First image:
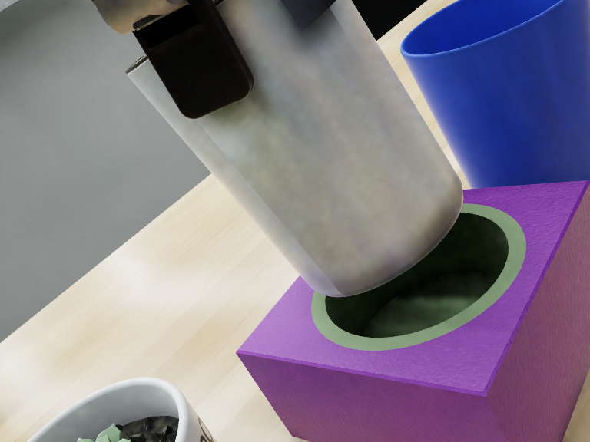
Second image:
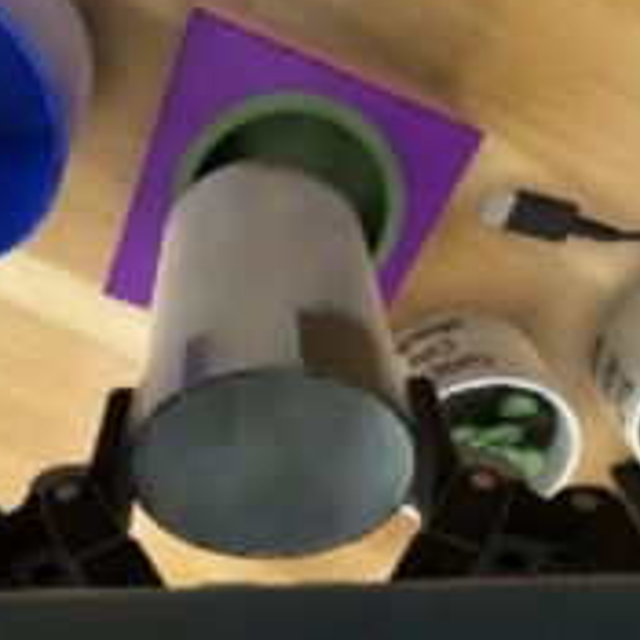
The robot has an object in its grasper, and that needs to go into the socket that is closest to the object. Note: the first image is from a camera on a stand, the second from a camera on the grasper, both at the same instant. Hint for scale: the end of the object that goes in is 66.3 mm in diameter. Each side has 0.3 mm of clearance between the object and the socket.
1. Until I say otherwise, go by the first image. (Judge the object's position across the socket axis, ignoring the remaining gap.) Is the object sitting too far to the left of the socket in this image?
Yes
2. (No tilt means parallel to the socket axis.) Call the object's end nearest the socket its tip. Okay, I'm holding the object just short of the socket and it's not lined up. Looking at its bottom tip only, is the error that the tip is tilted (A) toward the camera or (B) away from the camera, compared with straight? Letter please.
A
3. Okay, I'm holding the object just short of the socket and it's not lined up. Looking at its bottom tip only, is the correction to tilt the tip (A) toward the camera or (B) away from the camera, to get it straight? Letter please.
B
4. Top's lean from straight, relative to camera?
3° away from the camera.
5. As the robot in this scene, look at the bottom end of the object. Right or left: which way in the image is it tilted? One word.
right
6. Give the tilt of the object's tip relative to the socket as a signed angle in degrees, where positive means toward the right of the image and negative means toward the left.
+9°
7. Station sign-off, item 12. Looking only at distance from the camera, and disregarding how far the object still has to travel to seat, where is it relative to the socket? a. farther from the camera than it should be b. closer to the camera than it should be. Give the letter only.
a
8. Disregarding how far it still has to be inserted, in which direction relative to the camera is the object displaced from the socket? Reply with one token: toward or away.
away
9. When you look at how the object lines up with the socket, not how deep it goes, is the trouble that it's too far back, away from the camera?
Yes
